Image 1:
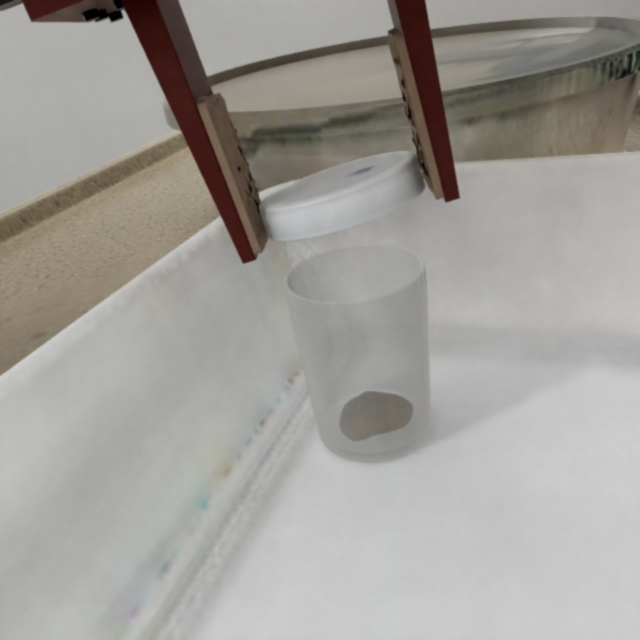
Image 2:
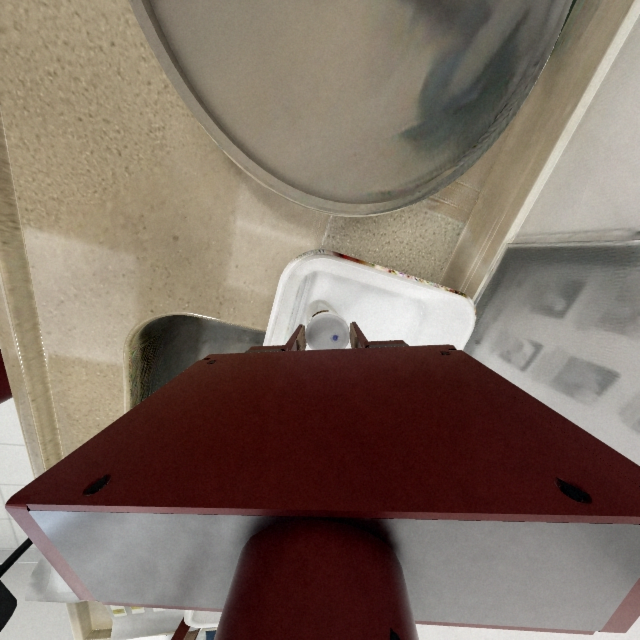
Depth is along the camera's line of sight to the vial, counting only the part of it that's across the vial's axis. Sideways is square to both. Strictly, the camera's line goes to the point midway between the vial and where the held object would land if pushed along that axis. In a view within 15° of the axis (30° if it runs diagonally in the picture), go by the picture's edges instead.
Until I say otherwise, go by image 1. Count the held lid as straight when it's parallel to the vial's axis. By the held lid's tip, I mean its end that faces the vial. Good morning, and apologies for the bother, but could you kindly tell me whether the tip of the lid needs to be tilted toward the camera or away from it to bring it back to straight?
Away

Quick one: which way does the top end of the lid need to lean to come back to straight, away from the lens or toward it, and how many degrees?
Toward the lens, 6°

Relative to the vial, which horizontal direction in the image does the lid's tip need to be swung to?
Left
